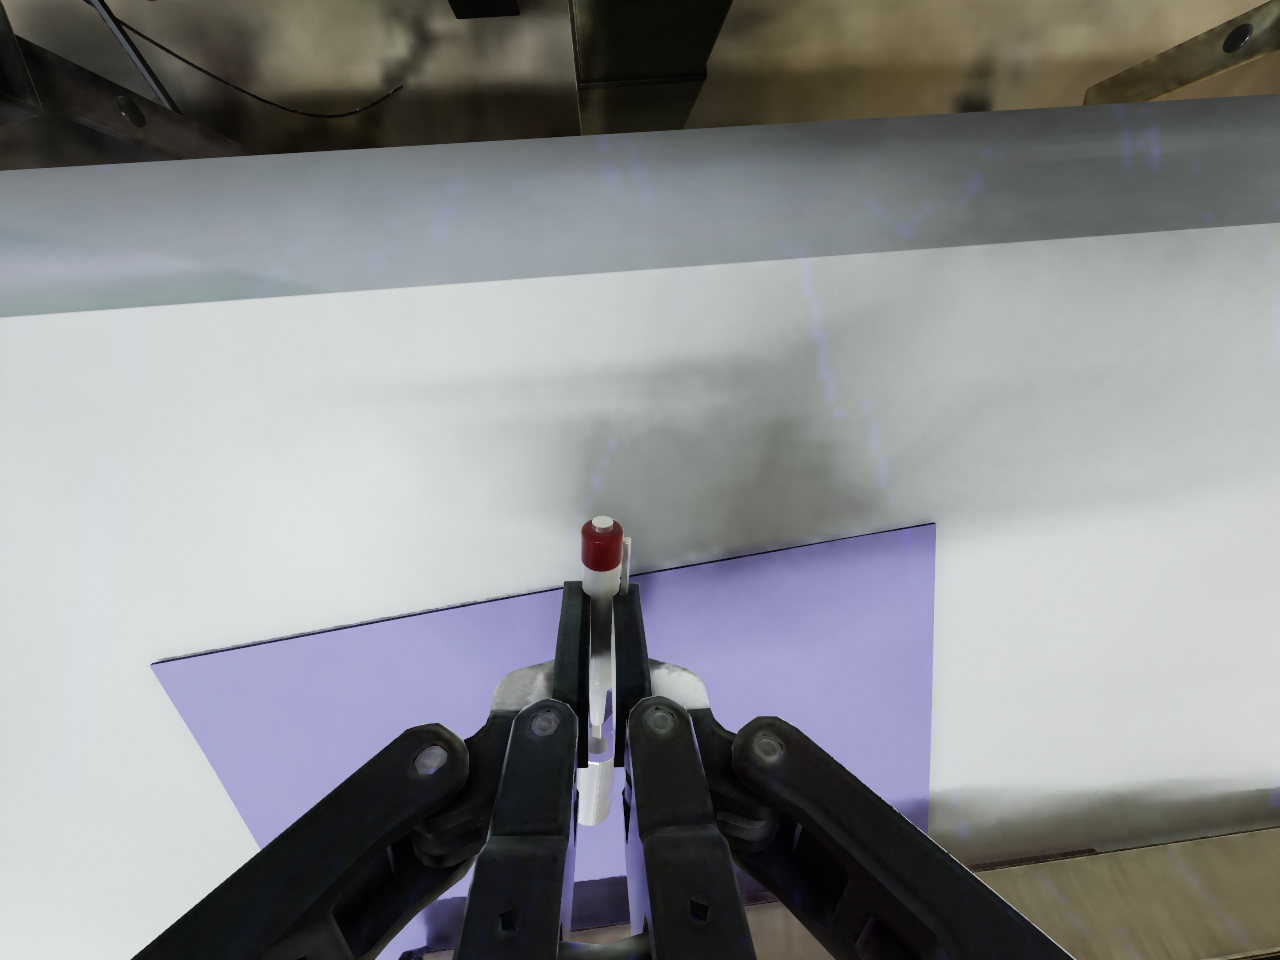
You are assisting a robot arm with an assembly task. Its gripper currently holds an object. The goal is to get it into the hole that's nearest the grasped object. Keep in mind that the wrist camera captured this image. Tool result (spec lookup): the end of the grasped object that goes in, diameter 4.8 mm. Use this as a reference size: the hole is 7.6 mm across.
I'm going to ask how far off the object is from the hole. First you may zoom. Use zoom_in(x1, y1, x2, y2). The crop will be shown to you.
zoom_in(500, 610, 670, 780)
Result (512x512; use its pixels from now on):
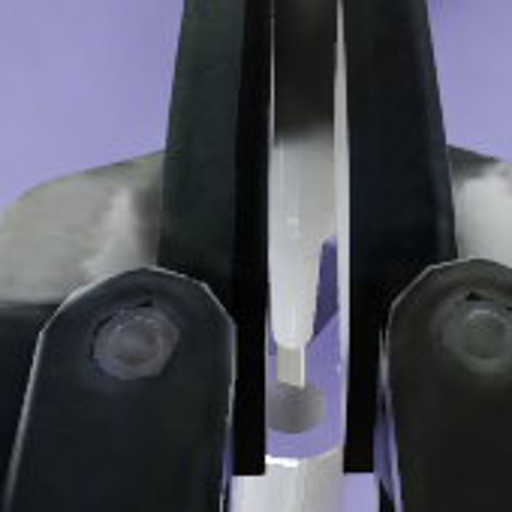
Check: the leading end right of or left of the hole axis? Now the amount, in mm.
left, 0.2 mm
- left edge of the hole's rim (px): (255, 401)
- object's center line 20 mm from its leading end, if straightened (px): (309, 220)
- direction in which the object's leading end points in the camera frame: [-0.06, 0.88, 0.48]
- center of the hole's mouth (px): (290, 404)
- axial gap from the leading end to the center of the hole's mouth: 9.3 mm
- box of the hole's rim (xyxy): [255, 376, 325, 434]
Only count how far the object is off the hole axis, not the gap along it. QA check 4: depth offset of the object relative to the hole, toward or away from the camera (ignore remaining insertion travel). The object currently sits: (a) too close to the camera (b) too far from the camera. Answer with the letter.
a
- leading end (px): (291, 380)
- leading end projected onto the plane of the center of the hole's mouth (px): (283, 450)
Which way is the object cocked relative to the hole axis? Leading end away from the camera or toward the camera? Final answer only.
away
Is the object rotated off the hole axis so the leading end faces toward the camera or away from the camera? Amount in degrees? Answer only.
away, 11°
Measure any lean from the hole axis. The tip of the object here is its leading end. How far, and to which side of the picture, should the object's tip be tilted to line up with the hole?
3° to the left
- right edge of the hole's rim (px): (325, 408)
